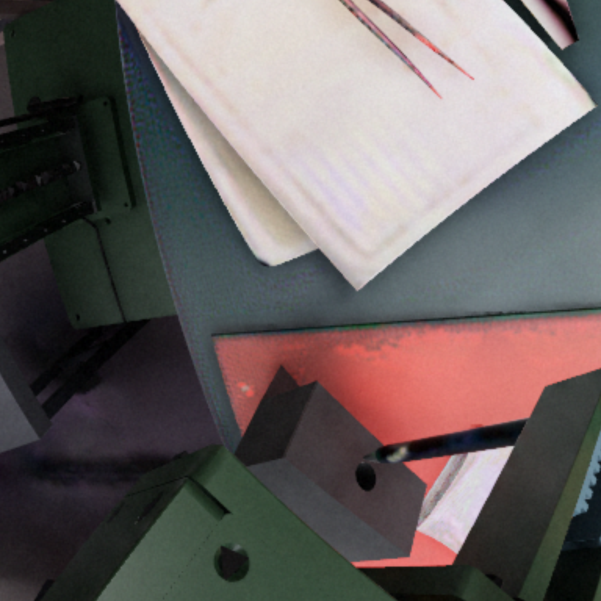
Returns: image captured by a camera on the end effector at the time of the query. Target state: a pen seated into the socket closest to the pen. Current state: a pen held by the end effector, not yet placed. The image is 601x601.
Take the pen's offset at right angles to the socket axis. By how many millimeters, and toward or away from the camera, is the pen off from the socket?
3.3 mm toward the camera.

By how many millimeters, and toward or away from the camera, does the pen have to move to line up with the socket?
3.3 mm away from the camera.

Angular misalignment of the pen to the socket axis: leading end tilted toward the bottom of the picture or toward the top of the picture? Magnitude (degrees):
3° up

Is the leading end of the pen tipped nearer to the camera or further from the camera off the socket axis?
Further

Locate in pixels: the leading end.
[364, 457]

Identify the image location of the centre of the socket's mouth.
[365, 476]

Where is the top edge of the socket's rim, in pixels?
[362, 462]

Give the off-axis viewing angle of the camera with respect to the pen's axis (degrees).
33

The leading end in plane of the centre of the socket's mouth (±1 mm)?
No

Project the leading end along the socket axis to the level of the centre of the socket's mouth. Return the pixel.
[356, 459]
